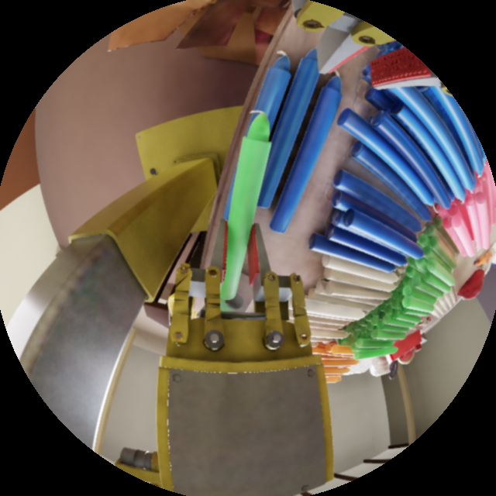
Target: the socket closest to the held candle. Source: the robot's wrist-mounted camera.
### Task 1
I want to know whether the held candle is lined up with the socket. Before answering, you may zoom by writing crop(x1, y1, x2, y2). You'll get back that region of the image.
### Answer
crop(170, 220, 270, 320)
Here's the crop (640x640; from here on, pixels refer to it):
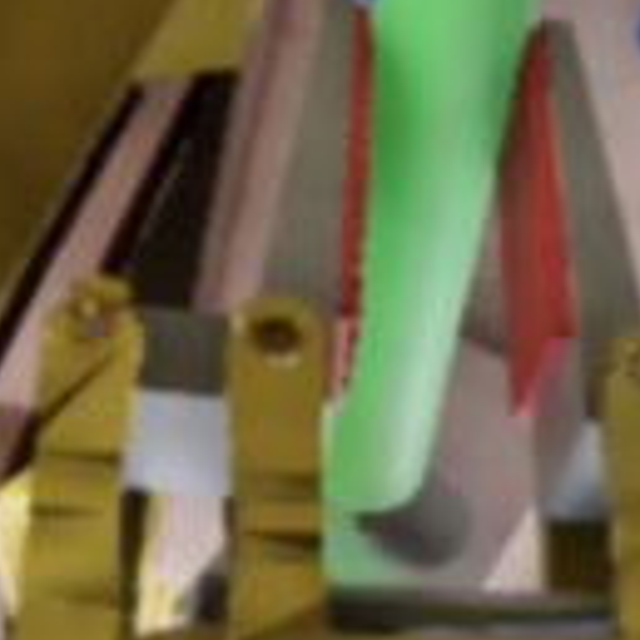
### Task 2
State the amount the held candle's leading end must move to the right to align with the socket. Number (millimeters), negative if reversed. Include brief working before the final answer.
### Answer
Leading end at (366, 468), socket at (413, 515)
Gap along the axis ≈ 16.1 mm
Pushed straight in, it lands at (351, 511)
Its miss has a component of 59.7 px to the left
Scale that way ≈ 4.64 px/mm
Offset = 59.7 / 4.64 = 12.9 mm
Answer: 12.9
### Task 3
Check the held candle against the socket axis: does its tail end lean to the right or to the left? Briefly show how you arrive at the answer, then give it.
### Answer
Leading end at (366, 468)
50 mm back along its center line: (398, 289)
If it were straight, that would be at (425, 301)
The difference has a component of 29.4 px to the left
At about 5.76 px/mm, that's 29.4 / 5.76 = 5.1 mm
Its tail end leans asin(5.1 / 50) = 6° that way, so its leading end points to the right
Answer: left
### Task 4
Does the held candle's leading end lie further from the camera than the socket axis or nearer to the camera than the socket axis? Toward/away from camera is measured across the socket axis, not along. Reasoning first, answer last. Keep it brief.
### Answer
Leading end at (366, 468), socket at (413, 515)
Gap along the axis ≈ 16.1 mm
Pushed straight in, it lands at (351, 511)
Its miss has a component of 18.3 px nearer to the camera
Scale that way ≈ 3.7 px/mm
Offset = 18.3 / 3.7 = 4.9 mm
Answer: nearer
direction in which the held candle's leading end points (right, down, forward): [-0.19, 0.80, 0.57]
